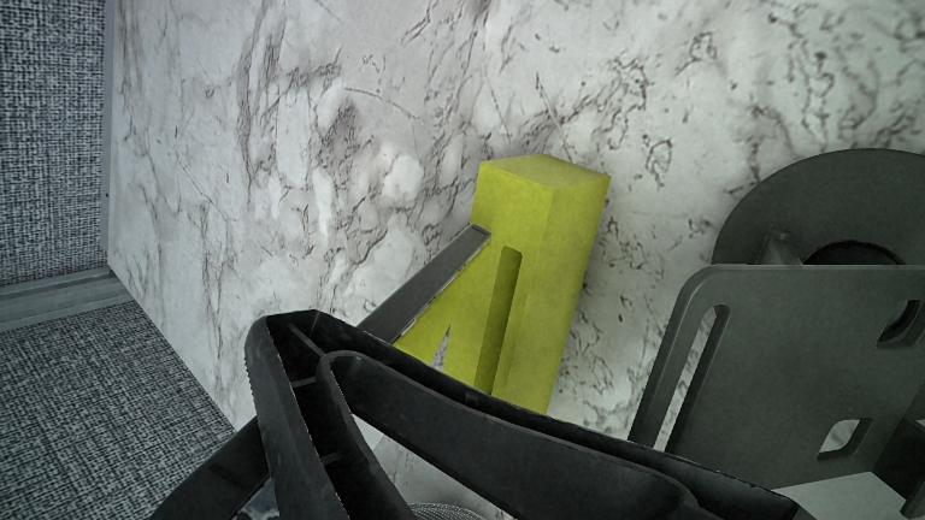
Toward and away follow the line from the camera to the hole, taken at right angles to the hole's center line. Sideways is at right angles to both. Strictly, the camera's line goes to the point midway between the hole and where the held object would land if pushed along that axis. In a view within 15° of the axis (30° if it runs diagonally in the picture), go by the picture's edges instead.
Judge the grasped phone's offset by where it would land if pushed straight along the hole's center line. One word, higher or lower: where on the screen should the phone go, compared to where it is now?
lower

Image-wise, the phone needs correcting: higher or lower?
Lower

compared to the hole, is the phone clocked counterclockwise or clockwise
clockwise

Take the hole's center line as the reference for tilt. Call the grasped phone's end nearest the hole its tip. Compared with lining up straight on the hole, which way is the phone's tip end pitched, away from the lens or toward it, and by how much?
Away from the lens, 19°

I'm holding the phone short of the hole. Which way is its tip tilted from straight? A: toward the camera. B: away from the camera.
B

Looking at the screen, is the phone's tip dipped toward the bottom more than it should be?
No

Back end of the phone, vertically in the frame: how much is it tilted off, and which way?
14°, down

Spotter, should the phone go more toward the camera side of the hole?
No
